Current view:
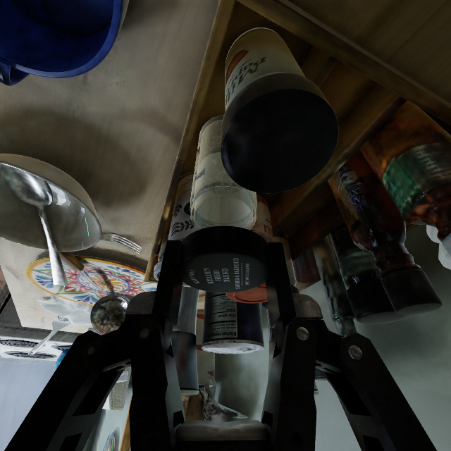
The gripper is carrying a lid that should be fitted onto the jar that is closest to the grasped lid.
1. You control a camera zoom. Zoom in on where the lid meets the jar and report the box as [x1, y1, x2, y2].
[140, 160, 290, 310]
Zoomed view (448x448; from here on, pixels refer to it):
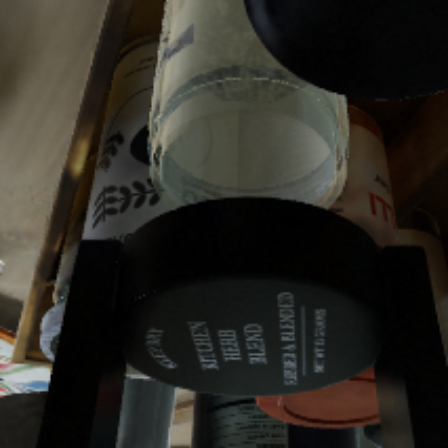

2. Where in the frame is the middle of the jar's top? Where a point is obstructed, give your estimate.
[248, 178]

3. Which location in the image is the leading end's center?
[250, 275]

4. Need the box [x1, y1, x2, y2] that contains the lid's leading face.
[117, 195, 384, 334]

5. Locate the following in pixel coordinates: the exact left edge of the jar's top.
[150, 177]

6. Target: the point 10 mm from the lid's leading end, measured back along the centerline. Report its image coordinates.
[250, 324]

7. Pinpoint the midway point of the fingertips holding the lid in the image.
[250, 259]

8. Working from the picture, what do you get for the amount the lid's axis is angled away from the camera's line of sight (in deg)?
59 degrees

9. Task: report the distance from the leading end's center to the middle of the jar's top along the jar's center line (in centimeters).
3.07 cm

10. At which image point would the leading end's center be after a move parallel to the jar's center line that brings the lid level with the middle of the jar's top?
[251, 152]

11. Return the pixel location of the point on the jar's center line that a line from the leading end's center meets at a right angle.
[247, 299]

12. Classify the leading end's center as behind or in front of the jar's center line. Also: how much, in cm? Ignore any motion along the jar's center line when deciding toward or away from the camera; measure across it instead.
In front, 0.88 cm

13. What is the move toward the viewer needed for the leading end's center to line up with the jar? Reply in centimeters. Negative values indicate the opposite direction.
-0.88

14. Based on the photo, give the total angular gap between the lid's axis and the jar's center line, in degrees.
0 degrees
